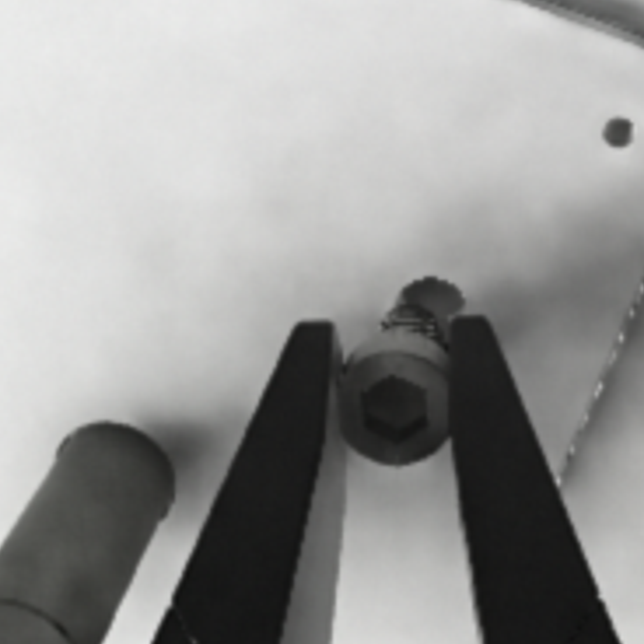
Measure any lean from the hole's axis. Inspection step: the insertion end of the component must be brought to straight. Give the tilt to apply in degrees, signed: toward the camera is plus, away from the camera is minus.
7°

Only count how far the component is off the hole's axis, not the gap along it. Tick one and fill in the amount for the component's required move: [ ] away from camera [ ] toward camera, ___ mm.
Toward camera, 3 mm

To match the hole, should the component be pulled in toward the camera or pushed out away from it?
Pulled in

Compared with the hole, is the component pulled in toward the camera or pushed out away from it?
Pushed out

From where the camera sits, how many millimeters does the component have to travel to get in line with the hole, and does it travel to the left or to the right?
2 mm, to the right

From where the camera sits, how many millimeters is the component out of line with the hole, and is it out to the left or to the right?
2 mm, to the left
